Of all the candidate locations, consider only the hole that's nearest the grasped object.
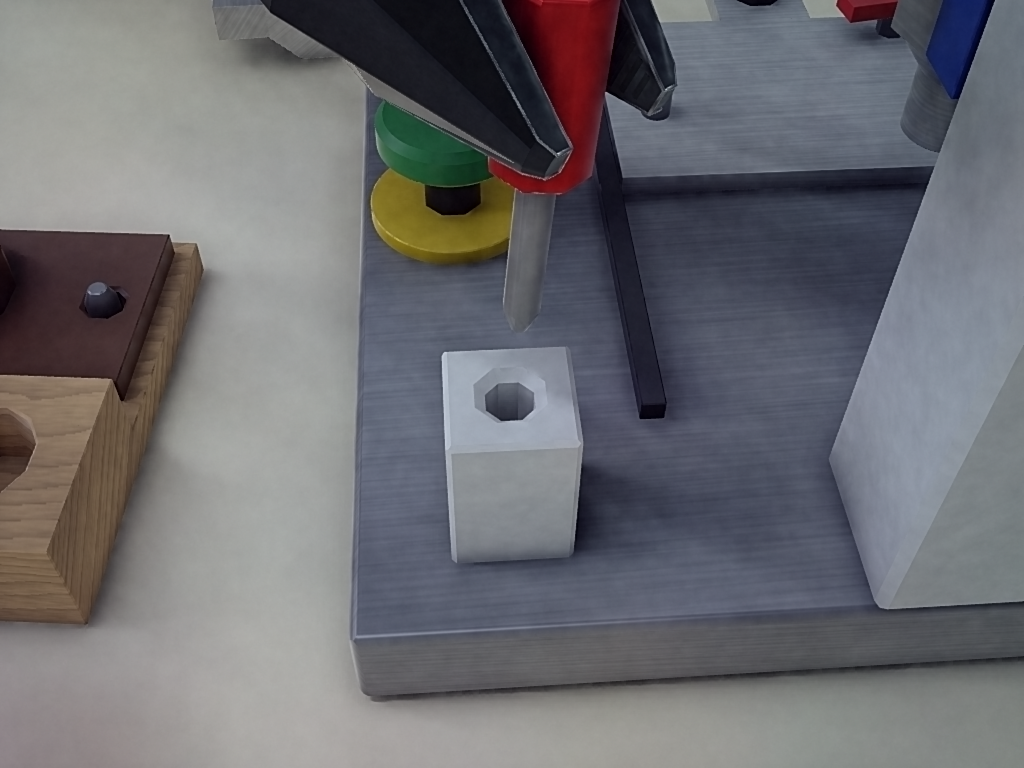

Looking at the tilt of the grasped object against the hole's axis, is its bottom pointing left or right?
left
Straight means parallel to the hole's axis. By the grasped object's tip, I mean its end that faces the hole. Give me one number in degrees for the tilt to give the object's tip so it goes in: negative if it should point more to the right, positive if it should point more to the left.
-4°
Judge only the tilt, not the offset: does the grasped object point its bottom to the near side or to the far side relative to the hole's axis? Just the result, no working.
near side
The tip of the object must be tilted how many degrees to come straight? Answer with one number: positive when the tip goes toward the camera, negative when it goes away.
-2°
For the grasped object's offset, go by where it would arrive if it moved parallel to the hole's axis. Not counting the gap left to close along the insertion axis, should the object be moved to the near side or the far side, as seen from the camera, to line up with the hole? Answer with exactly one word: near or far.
near
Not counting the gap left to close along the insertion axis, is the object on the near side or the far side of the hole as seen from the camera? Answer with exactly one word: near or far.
far
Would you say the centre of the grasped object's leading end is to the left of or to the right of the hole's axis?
right
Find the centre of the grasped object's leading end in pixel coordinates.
(518, 328)
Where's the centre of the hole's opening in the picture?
(510, 394)
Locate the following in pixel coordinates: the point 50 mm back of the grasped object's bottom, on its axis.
(551, 63)
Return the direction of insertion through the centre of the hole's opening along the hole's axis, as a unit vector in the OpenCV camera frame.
[-0.01, 0.66, 0.75]
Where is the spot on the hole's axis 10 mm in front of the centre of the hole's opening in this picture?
(510, 356)
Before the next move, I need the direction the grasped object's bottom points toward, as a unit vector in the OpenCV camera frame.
[-0.08, 0.69, 0.72]
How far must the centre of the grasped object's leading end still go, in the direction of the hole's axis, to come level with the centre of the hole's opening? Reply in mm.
16 mm
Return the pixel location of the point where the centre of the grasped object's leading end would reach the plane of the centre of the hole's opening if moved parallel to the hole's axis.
(517, 391)
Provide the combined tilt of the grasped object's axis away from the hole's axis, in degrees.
5 deg
